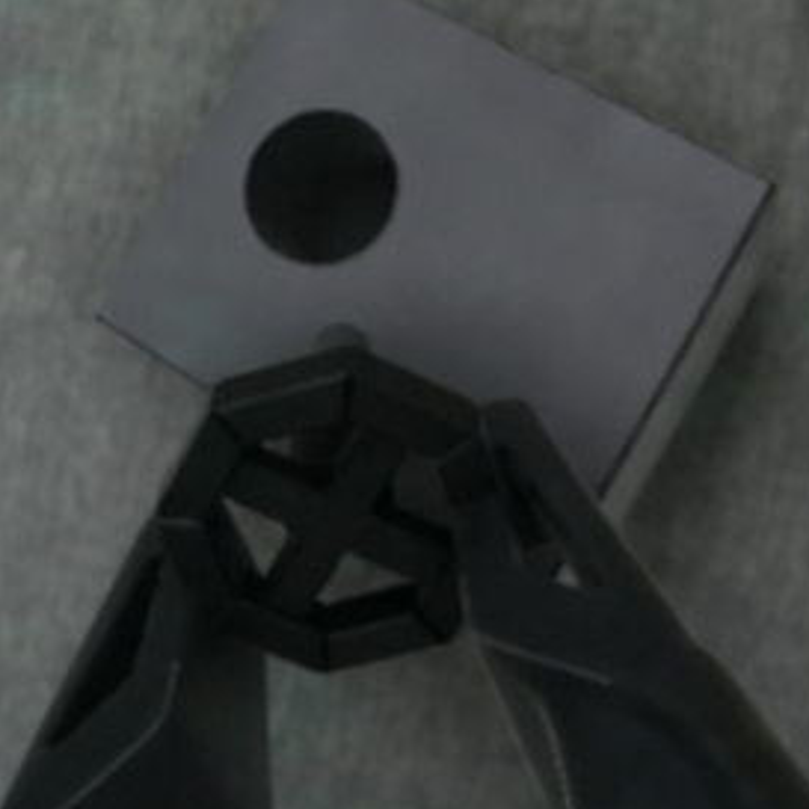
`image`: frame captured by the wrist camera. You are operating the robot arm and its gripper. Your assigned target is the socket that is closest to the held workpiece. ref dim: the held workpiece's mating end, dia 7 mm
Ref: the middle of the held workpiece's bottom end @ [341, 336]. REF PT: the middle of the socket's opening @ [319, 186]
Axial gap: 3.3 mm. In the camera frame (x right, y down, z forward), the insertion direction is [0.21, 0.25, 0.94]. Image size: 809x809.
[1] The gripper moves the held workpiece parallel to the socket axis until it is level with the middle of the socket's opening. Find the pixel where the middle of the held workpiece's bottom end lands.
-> [352, 341]
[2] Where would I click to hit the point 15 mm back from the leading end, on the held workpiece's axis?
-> [338, 431]
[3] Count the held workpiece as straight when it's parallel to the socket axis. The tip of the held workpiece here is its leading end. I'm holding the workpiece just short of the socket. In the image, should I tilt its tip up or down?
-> Down
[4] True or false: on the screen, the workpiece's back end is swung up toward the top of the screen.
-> False
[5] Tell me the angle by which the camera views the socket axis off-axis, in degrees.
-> 21
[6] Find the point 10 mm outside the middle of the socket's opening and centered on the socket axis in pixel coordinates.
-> [282, 156]
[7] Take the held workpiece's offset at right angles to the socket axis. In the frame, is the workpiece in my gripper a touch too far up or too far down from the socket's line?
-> down
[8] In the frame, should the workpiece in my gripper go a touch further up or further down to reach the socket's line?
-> up
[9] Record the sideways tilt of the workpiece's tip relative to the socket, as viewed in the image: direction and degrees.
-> Left, 12°
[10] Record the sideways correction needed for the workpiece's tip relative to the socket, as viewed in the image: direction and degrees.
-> Right, 12°
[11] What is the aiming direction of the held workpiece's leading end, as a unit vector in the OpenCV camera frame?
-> [-0.04, -0.29, 0.95]
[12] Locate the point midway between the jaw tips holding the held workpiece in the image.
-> [342, 457]
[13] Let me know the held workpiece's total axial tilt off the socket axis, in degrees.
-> 35
